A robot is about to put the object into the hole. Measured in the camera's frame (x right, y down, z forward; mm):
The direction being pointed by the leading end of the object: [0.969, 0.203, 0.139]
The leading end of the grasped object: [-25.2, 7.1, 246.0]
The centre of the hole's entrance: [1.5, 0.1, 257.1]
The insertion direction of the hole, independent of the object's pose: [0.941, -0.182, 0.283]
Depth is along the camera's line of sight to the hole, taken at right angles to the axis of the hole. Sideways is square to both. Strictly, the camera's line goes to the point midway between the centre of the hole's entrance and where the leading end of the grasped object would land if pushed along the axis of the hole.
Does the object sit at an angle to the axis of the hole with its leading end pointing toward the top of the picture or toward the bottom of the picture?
down
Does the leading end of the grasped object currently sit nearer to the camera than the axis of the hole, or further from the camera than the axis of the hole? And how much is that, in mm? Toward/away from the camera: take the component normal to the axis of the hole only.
2.9 mm nearer
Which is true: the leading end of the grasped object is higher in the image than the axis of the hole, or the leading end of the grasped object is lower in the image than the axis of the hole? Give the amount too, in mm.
1.8 mm lower
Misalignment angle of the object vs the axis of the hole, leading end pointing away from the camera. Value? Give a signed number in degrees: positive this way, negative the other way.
-7.7
